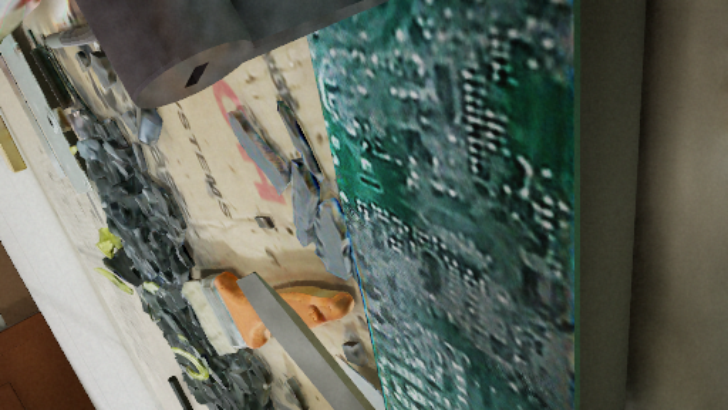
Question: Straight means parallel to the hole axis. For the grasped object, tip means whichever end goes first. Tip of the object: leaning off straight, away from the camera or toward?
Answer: Toward
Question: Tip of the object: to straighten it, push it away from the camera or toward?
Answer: Away
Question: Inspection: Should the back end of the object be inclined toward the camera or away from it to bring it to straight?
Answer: The back end should be inclined 8° toward the camera.
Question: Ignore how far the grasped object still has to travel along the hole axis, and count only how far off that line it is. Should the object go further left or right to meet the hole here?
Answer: right
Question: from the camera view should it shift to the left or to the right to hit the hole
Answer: to the right
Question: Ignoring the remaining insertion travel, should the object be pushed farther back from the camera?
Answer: No.
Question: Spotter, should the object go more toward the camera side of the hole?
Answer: Yes
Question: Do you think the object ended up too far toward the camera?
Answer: No
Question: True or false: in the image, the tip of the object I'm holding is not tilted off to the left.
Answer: False
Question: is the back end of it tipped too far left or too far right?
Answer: right
